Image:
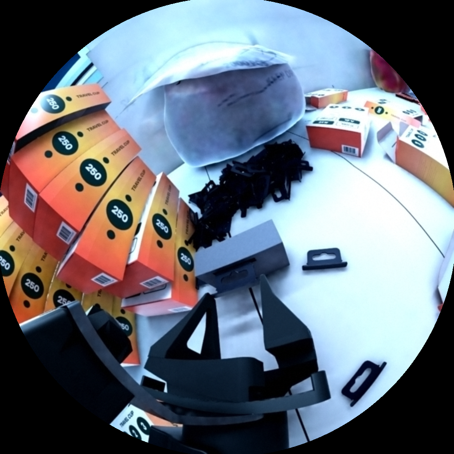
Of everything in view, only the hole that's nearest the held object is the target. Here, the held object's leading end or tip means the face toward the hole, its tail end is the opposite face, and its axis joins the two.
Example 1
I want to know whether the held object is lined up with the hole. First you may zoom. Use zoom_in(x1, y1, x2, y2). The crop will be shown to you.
zoom_in(170, 210, 270, 310)
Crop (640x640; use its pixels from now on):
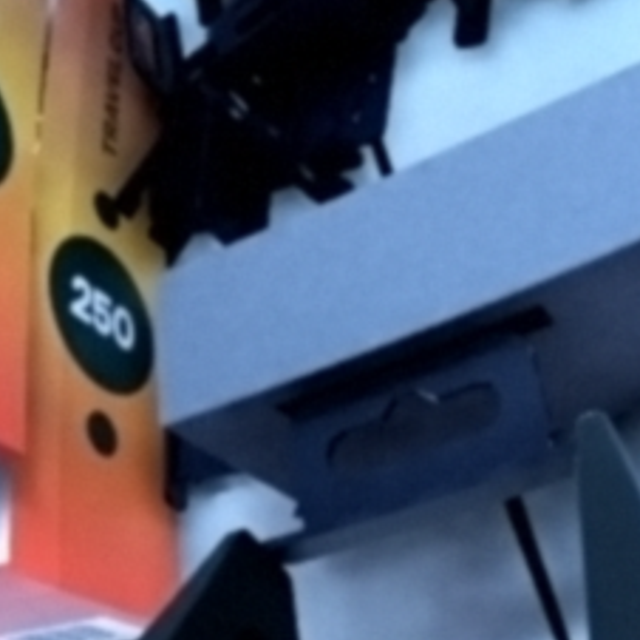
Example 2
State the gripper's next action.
It's lined up and straight, so push it straight in.
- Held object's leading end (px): (402, 370)
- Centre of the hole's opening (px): (411, 367)
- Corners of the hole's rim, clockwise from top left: (273, 406), (540, 304), (554, 323), (295, 421)
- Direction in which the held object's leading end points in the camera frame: [-0.14, -0.71, 0.69]
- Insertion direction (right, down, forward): [-0.15, -0.71, 0.69]
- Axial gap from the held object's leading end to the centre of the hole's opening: 1 mm
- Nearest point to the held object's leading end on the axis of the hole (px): (412, 373)
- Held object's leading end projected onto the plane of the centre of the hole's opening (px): (401, 364)
